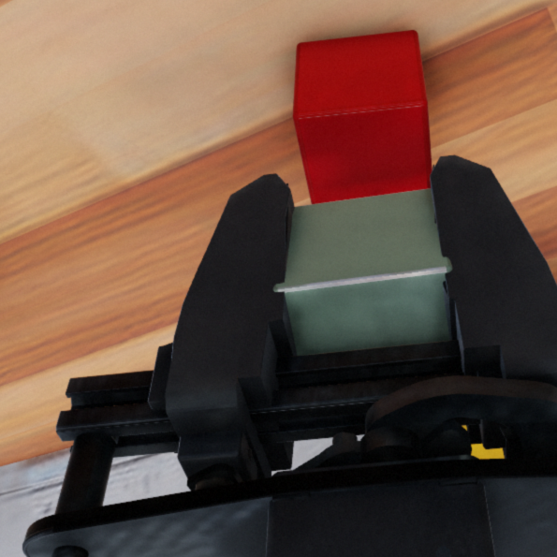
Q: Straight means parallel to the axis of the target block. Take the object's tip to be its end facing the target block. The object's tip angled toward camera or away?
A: away
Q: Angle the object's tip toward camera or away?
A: toward
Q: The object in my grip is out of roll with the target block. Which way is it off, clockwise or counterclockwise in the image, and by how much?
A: Counterclockwise, by 2°.
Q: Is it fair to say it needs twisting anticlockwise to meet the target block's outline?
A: No
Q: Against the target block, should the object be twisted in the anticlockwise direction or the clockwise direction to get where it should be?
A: clockwise
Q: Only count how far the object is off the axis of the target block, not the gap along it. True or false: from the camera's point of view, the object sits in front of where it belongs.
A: True
